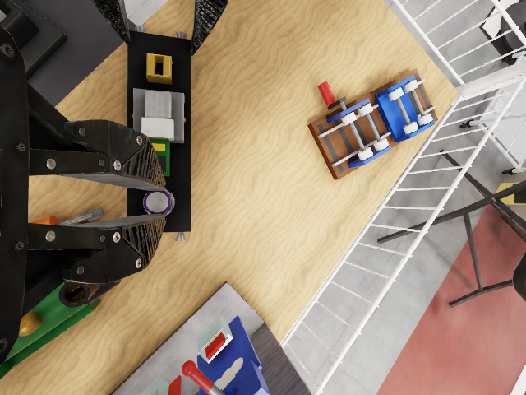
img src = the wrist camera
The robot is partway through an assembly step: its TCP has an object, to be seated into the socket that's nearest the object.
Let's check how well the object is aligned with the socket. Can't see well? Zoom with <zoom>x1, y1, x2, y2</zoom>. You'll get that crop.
<zoom>100, 150, 200, 250</zoom>
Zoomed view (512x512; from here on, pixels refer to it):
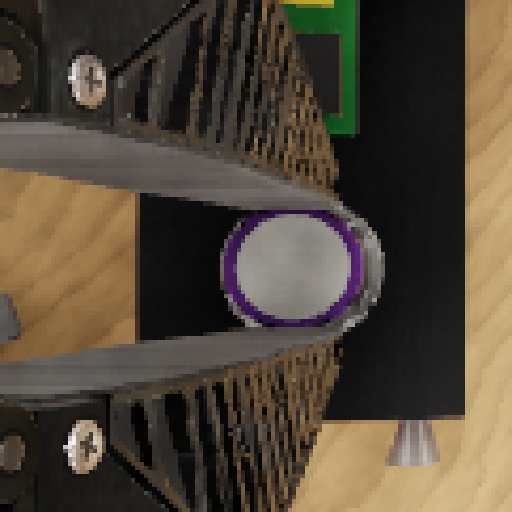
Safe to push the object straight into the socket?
Yes. It's lined up and straight, so push it straight in.
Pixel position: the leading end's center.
(298, 267)
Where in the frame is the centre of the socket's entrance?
(302, 269)
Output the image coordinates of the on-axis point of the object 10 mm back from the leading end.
(293, 267)
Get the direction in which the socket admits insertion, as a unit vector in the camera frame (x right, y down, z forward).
[-0.27, 0.00, 0.96]
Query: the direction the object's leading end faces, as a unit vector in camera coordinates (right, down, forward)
[-0.30, 0.03, 0.95]
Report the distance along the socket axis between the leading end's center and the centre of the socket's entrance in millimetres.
Can't tell exactly when looking along the axis: probably 4 to 28 mm. A side view would help.
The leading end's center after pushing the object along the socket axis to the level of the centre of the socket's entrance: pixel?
(304, 267)
